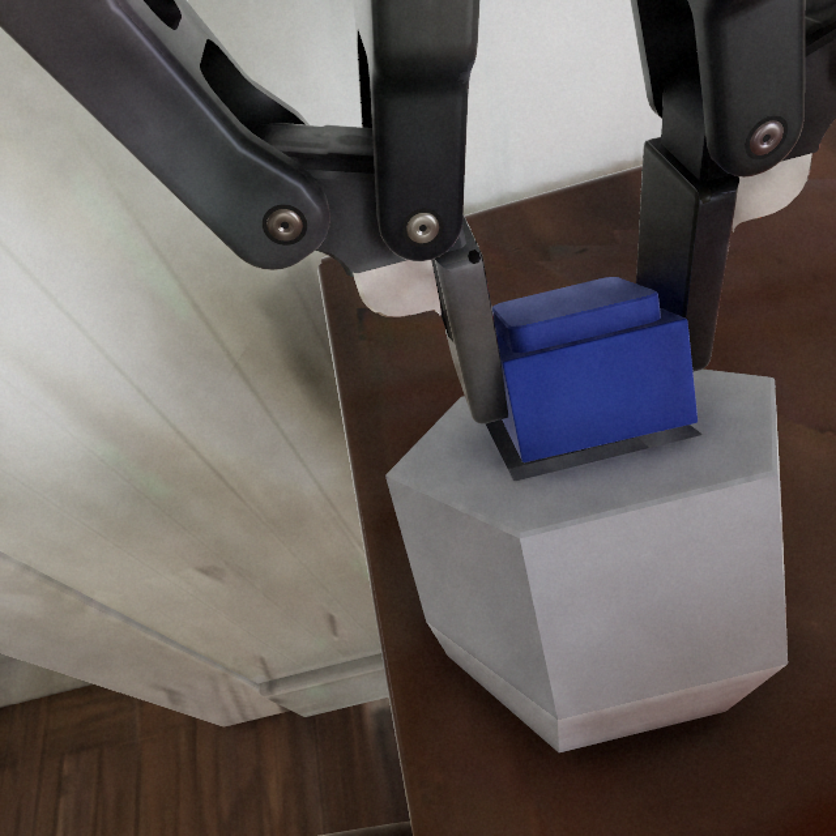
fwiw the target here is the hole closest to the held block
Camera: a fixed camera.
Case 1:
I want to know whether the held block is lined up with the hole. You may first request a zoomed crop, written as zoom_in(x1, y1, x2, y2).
zoom_in(386, 130, 836, 580)
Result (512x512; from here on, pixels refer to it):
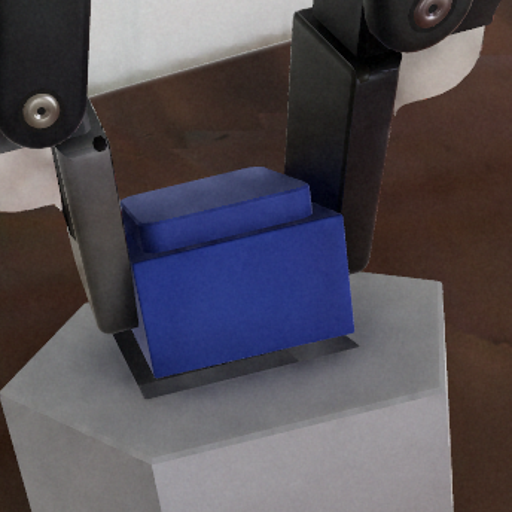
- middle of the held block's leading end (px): (227, 324)
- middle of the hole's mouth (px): (219, 335)
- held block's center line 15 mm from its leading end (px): (213, 242)
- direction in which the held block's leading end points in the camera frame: [0.23, 0.92, 0.31]
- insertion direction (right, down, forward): [0.23, 0.91, 0.34]
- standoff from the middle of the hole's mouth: 0.0019 m
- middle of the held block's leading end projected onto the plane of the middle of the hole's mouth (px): (228, 334)
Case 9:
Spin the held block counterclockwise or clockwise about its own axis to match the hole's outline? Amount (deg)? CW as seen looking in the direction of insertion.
2° counterclockwise
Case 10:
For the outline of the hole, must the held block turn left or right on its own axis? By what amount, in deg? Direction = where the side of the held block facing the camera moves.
2° right
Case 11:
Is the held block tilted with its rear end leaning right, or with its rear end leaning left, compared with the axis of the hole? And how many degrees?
0°
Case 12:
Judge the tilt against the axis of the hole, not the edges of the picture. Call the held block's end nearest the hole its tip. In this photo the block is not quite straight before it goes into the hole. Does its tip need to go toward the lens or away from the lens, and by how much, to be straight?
Away from the lens, 2°
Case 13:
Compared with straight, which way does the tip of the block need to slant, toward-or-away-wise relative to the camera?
Away from the camera
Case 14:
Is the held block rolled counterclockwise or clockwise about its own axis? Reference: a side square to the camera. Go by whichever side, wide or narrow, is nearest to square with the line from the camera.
counterclockwise
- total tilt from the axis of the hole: 2°
